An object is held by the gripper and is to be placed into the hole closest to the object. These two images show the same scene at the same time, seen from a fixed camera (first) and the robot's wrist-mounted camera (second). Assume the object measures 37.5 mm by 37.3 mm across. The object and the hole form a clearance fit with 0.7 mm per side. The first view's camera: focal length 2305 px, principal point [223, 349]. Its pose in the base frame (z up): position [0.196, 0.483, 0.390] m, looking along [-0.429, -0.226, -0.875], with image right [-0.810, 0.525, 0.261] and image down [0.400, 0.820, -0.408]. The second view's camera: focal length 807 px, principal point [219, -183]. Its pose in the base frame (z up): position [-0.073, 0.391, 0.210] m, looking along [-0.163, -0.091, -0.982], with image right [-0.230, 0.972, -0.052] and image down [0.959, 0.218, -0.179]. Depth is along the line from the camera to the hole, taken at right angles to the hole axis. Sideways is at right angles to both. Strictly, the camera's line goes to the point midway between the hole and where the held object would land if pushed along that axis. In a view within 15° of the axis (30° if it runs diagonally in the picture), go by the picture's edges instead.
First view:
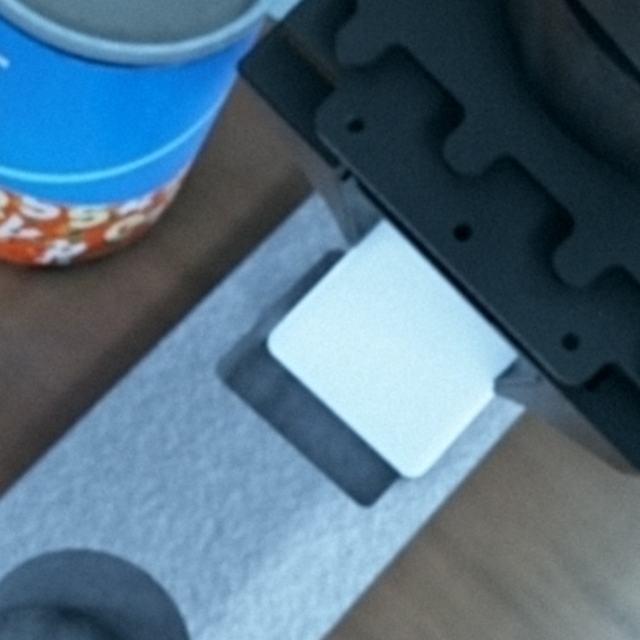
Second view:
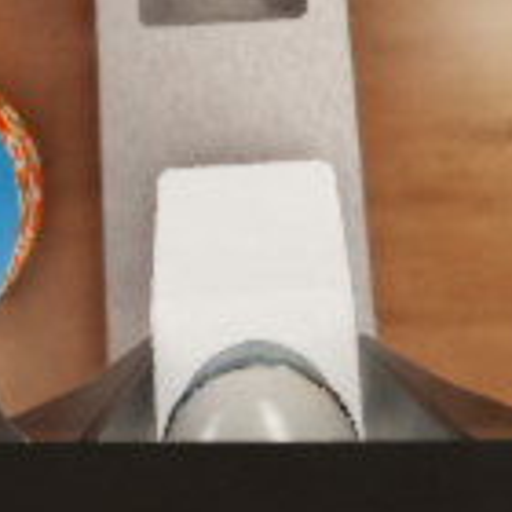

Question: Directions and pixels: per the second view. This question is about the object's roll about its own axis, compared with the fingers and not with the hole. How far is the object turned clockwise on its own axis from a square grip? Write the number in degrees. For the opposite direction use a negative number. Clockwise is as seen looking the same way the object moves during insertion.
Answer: -3
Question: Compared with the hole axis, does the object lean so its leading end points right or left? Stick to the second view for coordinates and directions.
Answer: Left
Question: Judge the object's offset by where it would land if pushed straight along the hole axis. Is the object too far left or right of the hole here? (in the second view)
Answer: right
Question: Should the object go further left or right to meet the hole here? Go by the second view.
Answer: left
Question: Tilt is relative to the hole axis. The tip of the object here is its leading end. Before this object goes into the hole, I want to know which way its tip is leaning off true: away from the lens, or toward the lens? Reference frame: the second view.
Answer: Toward the lens
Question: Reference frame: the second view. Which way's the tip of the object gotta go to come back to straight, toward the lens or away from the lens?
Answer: Away
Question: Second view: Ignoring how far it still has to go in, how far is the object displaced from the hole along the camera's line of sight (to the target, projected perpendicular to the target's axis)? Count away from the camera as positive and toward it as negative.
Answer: -9 mm
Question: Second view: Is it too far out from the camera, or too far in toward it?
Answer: Too far in toward the camera, 9 mm.
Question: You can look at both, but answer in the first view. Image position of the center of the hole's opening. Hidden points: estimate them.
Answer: [350, 375]
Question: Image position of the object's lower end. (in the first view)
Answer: [397, 349]
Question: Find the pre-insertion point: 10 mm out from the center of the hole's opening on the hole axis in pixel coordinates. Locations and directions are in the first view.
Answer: [367, 353]
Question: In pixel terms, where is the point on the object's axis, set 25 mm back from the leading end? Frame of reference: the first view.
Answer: [440, 300]
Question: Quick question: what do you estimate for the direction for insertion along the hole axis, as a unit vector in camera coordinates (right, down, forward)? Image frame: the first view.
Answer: [-0.26, 0.41, 0.87]
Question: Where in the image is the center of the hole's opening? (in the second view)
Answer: [239, 293]
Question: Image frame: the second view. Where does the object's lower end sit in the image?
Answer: [251, 253]
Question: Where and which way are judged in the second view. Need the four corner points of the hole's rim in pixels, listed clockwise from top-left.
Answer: [146, 202], [322, 193], [337, 389], [154, 397]
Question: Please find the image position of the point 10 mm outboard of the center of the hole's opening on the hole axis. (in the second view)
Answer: [238, 313]
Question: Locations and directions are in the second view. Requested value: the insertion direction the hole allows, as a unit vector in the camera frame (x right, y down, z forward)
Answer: [0.05, 0.18, 0.98]
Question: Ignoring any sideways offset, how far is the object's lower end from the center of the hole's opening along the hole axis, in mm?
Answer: 3 mm
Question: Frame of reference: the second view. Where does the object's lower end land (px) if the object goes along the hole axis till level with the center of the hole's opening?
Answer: [251, 247]
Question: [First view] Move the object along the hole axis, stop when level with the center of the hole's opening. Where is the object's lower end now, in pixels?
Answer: [392, 356]
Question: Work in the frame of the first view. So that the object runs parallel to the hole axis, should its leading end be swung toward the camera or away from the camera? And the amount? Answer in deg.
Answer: Toward, 4 degrees
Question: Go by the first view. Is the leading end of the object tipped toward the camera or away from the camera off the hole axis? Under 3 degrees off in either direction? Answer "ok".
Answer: Away
